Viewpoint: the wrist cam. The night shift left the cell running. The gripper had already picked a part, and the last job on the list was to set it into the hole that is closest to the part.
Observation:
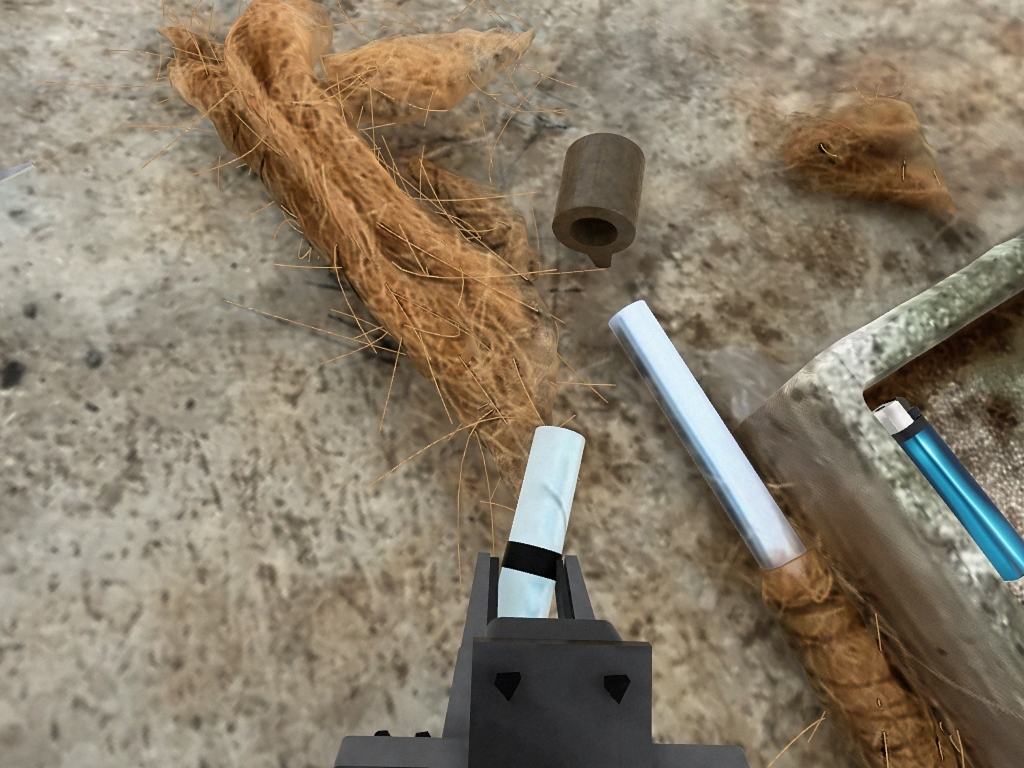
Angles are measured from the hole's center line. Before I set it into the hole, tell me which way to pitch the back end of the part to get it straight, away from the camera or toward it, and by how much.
Away from the camera by 3°
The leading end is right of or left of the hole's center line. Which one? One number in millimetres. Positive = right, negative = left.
0.1
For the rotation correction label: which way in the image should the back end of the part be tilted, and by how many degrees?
Right, 3°
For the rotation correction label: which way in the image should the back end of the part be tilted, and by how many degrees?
Right, 3°
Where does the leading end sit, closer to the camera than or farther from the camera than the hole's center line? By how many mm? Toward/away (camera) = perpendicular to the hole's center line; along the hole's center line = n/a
3.9 mm closer
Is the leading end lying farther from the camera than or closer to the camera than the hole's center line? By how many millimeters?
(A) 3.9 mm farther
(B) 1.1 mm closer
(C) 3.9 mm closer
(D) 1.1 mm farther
C
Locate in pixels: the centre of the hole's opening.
[593, 232]
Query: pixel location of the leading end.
[560, 434]
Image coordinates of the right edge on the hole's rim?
[618, 235]
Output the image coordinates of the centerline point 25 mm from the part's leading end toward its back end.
[545, 499]
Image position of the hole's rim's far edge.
[591, 246]
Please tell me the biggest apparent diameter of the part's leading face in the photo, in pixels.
51
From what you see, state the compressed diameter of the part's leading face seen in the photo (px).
14
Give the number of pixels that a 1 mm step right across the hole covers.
2.3
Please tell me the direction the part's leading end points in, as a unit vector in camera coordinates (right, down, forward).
[0.24, -0.91, 0.34]
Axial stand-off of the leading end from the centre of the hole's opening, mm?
91.5 mm
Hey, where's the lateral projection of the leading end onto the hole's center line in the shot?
[559, 436]
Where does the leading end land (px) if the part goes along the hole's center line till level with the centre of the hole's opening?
[594, 227]
